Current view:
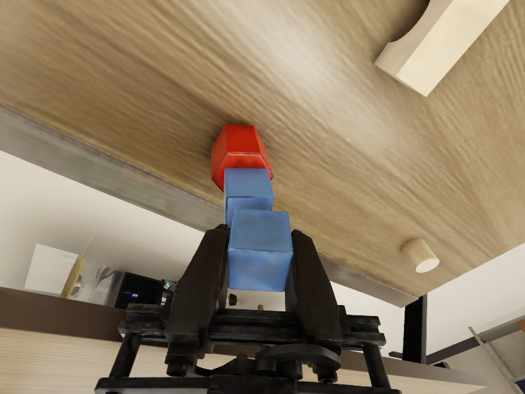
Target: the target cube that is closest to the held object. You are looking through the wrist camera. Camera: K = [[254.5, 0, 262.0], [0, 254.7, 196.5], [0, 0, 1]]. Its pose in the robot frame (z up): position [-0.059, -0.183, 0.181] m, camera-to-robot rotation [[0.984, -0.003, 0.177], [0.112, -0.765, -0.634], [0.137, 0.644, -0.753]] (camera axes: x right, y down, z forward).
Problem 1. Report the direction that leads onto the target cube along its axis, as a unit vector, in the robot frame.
[0.00, 0.00, -1.00]

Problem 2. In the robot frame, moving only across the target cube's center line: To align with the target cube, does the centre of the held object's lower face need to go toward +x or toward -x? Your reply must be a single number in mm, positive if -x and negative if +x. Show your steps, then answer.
Move to the right ≈ -4.8 mm, along [0.98, 0.20, 0.00]
Move further from the camera ≈ -0.6 mm, along [0.20, -0.98, 0.00]
x: -4.8 × 0.98 + -0.6 × 0.2 = -4.8 mm
=> 4.8

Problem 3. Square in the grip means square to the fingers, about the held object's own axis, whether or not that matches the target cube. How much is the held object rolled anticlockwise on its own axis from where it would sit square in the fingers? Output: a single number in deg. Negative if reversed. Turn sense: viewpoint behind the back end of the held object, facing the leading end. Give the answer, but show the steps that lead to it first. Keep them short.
Across its leading end, its midline runs from (233, 228) to (285, 231)
Square in the fingers, that would run from (233, 228) to (285, 231)
So it's rolled about 0°
=> 0

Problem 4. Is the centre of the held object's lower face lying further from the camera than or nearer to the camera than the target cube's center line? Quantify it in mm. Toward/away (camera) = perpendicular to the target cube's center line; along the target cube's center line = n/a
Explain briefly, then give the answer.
Leading end at (259, 230), target cube at (248, 215)
Gap along the axis ≈ 12.7 mm
Pushed straight on, it lands at (256, 214)
Its miss has a component of 0.7 px further from the camera
Scale that way ≈ 1.18 px/mm
Offset = 0.7 / 1.18 = 0.6 mm
=> 0.6 mm further

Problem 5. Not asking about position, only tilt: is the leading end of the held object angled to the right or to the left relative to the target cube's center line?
right

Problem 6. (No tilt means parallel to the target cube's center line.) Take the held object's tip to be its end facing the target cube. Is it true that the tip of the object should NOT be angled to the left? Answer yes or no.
no

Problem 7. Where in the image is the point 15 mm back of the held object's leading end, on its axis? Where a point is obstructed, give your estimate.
(259, 250)

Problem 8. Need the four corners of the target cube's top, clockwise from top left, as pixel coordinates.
(225, 196), (275, 196), (268, 231), (224, 232)

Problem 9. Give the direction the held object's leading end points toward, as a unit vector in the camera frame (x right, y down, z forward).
[0.01, -0.58, 0.81]

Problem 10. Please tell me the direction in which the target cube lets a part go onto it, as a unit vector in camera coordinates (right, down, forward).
[-0.14, -0.64, 0.75]

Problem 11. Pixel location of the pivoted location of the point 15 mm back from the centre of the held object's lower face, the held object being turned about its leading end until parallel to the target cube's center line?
(263, 251)

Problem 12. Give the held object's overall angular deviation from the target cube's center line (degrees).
10
